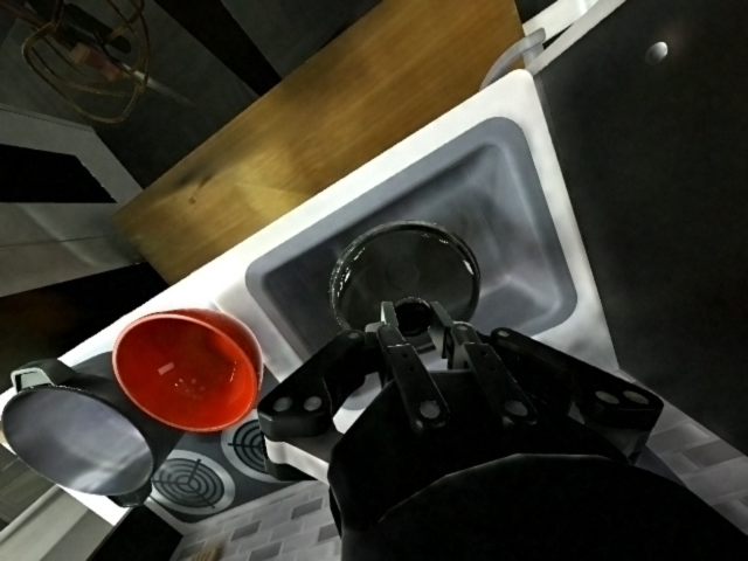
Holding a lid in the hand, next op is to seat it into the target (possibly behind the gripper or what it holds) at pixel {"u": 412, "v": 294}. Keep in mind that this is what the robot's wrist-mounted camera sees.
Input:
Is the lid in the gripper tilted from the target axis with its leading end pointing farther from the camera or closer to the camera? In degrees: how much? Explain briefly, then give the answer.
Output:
If it were straight, the lid would be seen about 22° from end-on
It's seen about 31° from end-on
Its rear end leans 31 - 22 = 9° farther from the camera, so its leading end points closer to the camera
Answer: closer, 9°
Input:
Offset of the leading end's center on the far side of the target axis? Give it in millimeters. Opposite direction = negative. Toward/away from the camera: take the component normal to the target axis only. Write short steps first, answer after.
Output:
Leading end at (404, 294), target at (412, 294)
Gap along the axis ≈ 17.6 mm
Pushed straight in, it lands at (402, 287)
Its miss has a component of 9.5 px closer to the camera
Scale that way ≈ 1.05 px/mm
Offset = 9.5 / 1.05 = 9.0 mm
Answer: -9.0
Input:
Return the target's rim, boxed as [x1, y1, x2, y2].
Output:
[258, 135, 563, 403]
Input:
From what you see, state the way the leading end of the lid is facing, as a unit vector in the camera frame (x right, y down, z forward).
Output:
[-0.02, -0.44, 0.90]
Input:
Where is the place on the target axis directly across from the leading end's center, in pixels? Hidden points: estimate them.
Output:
(414, 302)
